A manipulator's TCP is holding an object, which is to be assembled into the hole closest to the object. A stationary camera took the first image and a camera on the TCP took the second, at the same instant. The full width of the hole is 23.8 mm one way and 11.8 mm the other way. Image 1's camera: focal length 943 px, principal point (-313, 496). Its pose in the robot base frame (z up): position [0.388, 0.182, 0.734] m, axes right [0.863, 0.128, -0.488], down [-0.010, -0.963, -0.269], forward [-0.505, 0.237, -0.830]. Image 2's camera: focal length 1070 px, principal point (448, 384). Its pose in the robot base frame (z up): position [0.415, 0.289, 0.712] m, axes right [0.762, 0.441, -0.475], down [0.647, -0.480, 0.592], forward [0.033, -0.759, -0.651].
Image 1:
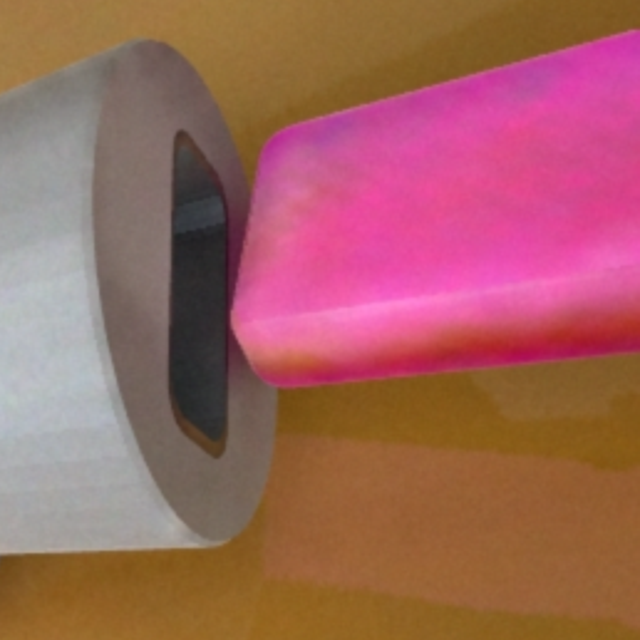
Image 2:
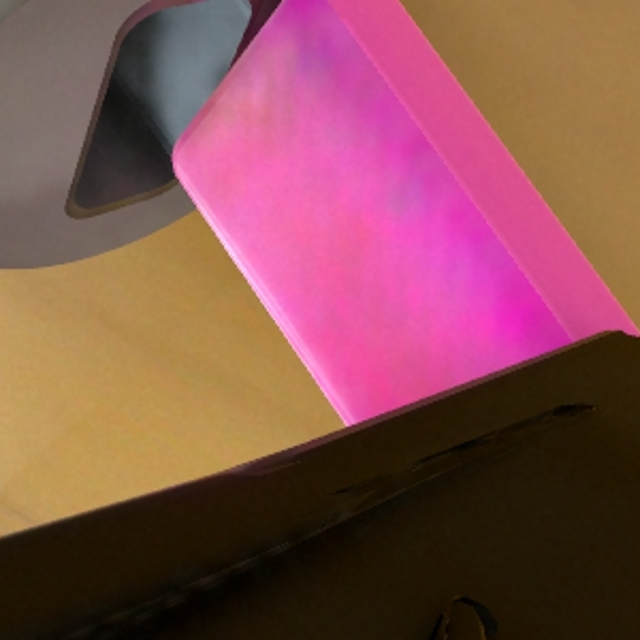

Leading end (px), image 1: (255, 261)
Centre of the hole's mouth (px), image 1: (200, 294)
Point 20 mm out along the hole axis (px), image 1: (521, 225)
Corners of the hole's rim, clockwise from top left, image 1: (176, 131), (226, 199), (224, 451), (170, 406)
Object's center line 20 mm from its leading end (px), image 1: (566, 202)
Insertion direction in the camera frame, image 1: [-0.68, 0.08, 0.72]
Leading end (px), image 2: (263, 62)
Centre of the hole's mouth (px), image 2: (159, 110)
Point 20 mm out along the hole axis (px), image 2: (297, 302)
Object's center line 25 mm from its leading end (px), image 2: (437, 309)
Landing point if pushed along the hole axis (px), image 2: (250, 44)
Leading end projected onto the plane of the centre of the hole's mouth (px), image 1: (230, 266)
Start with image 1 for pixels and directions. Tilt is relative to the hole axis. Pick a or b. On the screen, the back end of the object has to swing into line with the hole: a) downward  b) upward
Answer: b
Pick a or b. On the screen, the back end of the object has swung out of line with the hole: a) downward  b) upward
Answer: a
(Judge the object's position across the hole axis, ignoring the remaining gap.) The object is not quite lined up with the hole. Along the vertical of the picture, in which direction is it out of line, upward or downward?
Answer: Upward
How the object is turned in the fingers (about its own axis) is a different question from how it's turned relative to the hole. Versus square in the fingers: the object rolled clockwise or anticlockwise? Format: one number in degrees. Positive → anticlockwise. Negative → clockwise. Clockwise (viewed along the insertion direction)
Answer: -7
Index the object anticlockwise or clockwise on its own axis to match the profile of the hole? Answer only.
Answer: Anticlockwise
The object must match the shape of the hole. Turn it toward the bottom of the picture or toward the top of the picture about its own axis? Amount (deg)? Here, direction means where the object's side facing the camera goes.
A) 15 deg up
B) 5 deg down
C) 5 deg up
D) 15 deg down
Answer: D
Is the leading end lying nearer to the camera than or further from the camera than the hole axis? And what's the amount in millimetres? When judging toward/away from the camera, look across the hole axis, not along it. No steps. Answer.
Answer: Further, 9.0 mm
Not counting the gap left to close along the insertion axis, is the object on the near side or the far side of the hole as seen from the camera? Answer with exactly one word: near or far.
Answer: far
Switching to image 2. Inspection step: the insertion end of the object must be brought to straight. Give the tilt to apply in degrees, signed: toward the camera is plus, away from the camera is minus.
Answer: -2°
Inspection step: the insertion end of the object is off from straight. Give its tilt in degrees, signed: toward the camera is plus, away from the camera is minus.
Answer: 2°
